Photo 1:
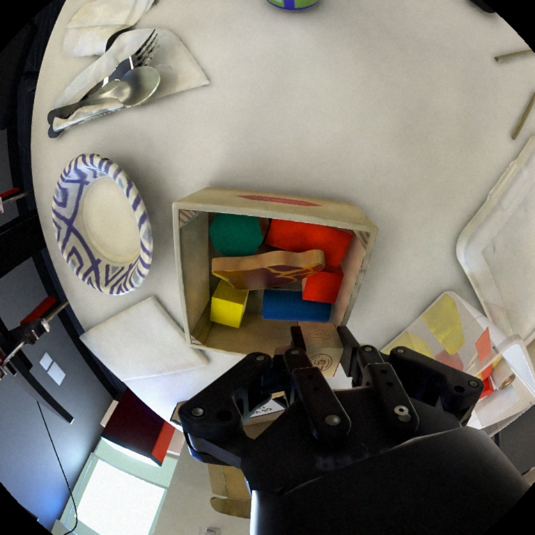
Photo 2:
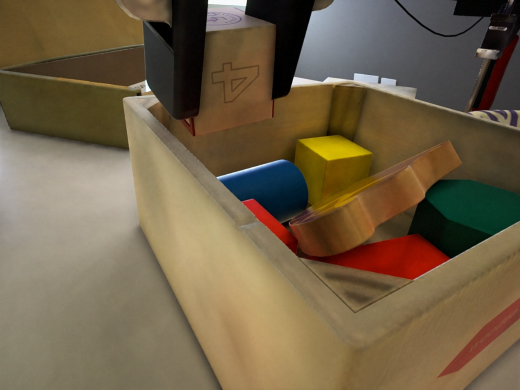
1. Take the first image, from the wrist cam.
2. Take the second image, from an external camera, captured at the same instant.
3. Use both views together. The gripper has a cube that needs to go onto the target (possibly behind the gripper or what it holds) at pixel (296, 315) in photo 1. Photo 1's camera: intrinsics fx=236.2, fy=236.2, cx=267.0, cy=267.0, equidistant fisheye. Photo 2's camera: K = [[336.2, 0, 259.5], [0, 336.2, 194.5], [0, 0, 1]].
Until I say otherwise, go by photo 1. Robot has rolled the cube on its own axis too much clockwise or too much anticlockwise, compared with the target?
clockwise

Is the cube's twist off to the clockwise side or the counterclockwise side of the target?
clockwise

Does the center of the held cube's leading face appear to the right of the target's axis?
yes

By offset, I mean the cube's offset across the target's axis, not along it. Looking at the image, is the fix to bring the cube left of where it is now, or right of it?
The fix is to bring it left.

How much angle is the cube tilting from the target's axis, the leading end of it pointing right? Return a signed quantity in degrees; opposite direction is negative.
-7

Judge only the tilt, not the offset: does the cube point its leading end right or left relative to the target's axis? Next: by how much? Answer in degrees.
left, 7 deg

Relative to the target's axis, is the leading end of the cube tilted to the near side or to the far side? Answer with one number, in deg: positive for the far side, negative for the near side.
6

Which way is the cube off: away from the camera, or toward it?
toward

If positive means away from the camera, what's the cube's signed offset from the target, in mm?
-2 mm

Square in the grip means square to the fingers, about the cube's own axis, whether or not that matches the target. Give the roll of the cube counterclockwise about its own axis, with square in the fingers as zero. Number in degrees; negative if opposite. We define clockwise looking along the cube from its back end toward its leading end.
-7
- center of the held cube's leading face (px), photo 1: (311, 337)
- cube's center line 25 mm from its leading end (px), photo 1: (317, 358)
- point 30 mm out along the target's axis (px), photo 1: (295, 339)
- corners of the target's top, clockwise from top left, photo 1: (261, 308), (331, 311), (329, 321), (262, 318)
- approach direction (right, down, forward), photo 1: [0.11, -0.46, 0.88]
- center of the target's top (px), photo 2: (238, 176)
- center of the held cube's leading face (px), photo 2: (217, 110)
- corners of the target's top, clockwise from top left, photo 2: (164, 188), (283, 157), (299, 165), (177, 201)
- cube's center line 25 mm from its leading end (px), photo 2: (214, 34)
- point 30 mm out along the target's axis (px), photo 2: (240, 106)
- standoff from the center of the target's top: 0.031 m
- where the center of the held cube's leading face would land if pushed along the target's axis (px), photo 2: (217, 186)
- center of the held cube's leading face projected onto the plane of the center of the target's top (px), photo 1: (310, 312)

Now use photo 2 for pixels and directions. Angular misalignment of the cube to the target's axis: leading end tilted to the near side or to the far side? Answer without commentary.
far side

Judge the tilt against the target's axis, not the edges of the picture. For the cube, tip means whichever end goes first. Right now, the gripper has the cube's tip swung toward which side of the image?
Right

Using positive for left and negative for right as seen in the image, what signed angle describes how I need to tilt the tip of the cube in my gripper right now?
2°
